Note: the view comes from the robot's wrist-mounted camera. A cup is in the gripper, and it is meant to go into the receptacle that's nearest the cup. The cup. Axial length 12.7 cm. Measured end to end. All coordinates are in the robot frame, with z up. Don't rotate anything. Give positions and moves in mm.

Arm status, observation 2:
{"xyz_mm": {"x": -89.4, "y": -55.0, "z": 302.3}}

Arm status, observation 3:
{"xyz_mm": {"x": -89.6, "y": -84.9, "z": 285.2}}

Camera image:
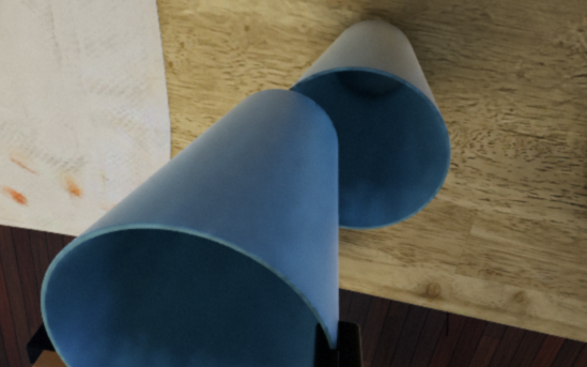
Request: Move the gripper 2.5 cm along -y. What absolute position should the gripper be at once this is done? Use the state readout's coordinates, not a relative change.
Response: {"x": -89.6, "y": -109.9, "z": 285.2}
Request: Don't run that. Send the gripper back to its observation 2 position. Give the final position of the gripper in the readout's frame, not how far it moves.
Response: {"x": -89.4, "y": -55.0, "z": 302.3}
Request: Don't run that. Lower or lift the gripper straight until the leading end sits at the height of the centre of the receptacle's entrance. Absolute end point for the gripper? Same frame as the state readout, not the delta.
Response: {"x": -89.6, "y": -84.9, "z": 283.8}
